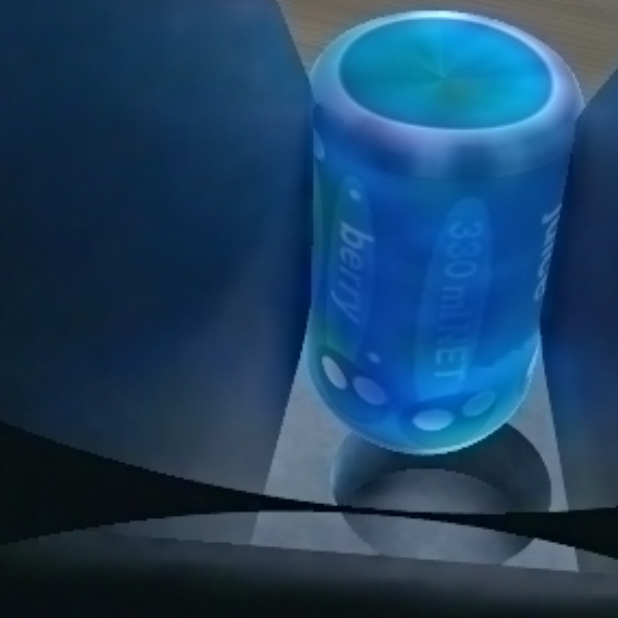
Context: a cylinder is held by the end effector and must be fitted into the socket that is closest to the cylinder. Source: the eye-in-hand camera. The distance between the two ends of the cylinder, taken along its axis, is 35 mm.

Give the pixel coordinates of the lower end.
(417,376)
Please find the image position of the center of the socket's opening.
(442,481)
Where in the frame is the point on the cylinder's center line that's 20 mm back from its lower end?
(434,219)
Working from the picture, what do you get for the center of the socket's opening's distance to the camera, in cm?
12.8 cm
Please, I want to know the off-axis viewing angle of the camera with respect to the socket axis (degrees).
43
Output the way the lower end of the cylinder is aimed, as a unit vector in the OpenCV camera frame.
[-0.05, 0.72, 0.69]
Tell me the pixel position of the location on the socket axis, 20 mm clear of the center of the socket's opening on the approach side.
(460,335)
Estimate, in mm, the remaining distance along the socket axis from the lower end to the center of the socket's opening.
14.1 mm
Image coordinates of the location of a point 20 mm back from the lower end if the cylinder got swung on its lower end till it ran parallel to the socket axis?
(434,206)
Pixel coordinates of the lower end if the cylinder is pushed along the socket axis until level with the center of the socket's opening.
(408,476)
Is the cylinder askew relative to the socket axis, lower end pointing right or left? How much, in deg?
0°
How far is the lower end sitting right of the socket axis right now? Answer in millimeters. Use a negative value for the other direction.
-3.6
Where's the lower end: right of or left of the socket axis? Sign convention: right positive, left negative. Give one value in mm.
-3.6
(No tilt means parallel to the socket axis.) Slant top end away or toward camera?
away
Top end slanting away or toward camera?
toward
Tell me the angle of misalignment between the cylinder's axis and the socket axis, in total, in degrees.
5
